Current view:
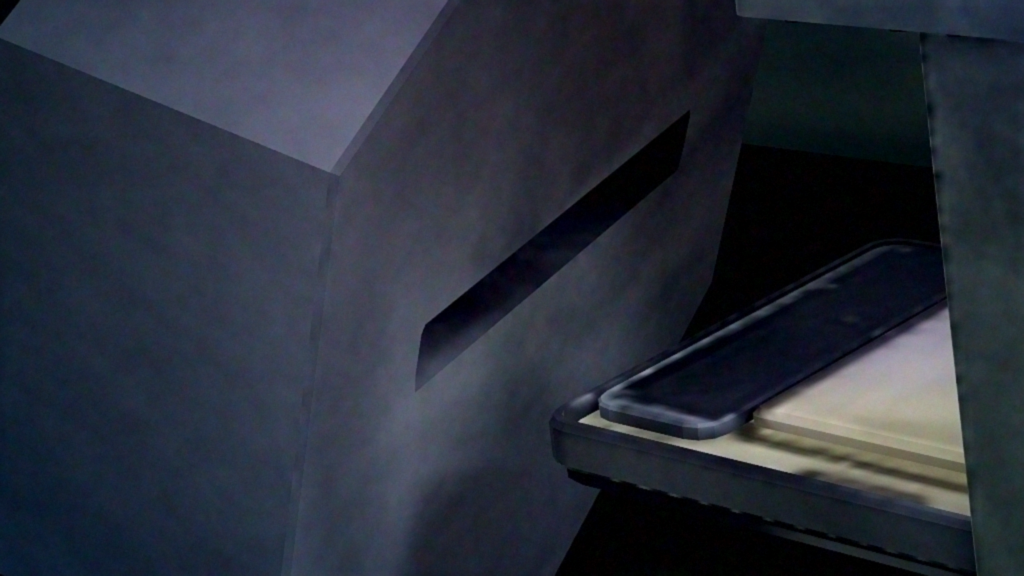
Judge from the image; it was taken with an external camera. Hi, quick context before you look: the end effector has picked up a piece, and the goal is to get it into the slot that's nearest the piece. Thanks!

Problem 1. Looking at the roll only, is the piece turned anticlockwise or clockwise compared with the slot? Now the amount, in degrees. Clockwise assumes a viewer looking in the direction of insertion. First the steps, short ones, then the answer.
Across its leading end, its midline runs from [720, 318] to [725, 372]
Matched to the slot, that would run from [719, 318] to [725, 372]
So it's rolled about 1° clockwise
So: clockwise, 1°

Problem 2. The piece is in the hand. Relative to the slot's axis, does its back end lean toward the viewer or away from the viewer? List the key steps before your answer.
If it were straight, the piece would be seen about 75° from end-on
It's seen about 53° from end-on
Its back end leans 75 - 53 = 22° toward the viewer, so its leading end points away from the viewer
So: toward

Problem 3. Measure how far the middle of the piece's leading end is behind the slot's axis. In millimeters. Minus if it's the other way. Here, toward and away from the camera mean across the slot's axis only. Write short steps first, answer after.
Leading end at [722, 345], slot at [563, 239]
Gap along the axis ≈ 25.4 mm
Pushed straight in, it lands at [561, 279]
Its miss has a component of 12.9 px away from the viewer
Scale that way ≈ 2.39 px/mm
Offset = 12.9 / 2.39 = 5.4 mm
So: 5.4

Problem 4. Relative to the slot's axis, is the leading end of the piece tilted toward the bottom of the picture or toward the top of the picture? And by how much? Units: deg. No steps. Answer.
down, 9°

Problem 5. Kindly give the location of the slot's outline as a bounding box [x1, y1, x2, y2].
[412, 108, 691, 394]

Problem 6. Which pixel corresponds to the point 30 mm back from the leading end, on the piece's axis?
[905, 382]

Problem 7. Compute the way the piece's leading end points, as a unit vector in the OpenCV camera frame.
[-0.73, -0.14, 0.67]

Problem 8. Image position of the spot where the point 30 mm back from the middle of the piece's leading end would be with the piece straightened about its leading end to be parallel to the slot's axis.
[924, 428]
